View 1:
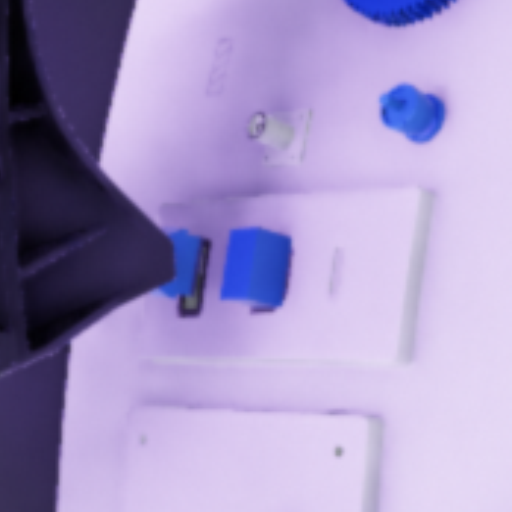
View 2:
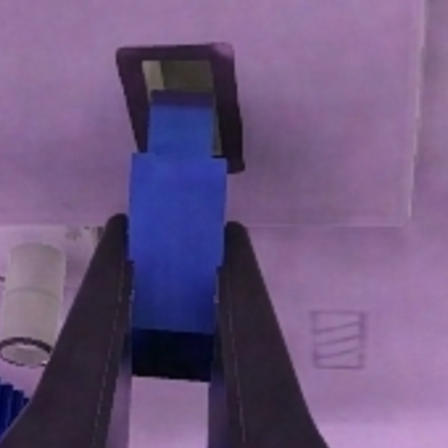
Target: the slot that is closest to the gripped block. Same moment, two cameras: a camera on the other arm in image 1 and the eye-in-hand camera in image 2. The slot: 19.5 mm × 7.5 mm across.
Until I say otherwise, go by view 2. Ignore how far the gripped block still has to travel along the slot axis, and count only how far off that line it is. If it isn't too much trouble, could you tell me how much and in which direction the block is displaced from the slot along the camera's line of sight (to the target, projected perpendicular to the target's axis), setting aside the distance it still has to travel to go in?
3.6 mm away from the camera
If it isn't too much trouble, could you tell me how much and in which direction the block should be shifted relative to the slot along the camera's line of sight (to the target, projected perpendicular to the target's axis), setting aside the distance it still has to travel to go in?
3.6 mm toward the camera
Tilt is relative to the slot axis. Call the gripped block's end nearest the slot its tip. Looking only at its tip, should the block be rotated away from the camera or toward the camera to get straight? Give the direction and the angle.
Toward the camera, 4°
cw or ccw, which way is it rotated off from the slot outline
cw
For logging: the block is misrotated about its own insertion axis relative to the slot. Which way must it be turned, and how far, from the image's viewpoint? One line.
counterclockwise 7 degrees
